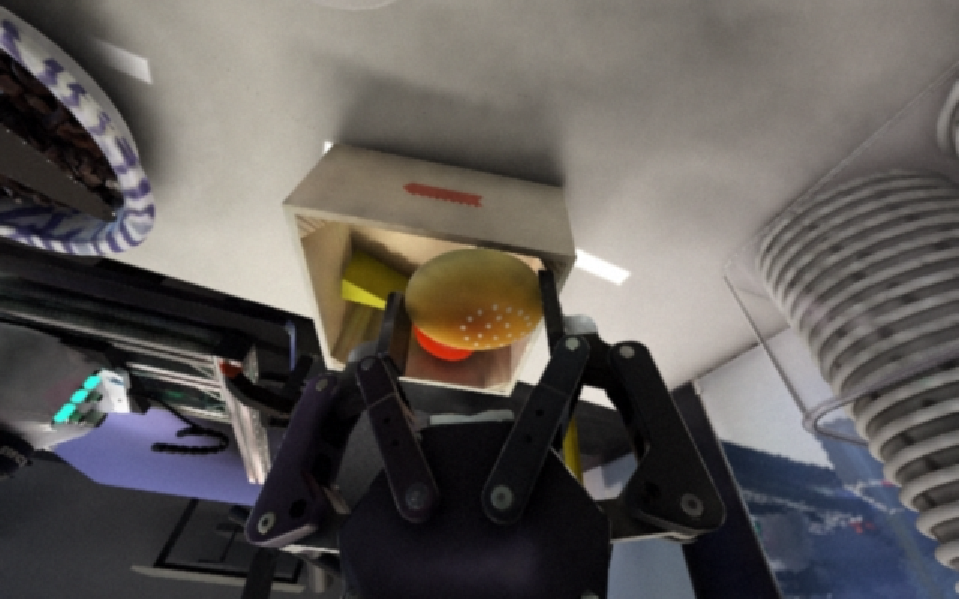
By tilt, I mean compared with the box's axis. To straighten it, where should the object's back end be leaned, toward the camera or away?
It should be leaned toward the camera.
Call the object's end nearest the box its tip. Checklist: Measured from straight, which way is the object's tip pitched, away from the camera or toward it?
The tip is pitched 2.4° toward the camera.
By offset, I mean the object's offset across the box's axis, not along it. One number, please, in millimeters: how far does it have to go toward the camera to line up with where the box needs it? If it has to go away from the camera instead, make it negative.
-33 mm
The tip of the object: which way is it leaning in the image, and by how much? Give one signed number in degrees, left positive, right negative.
4.8°
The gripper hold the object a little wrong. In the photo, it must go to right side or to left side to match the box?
Left side
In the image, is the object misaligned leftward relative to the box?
No
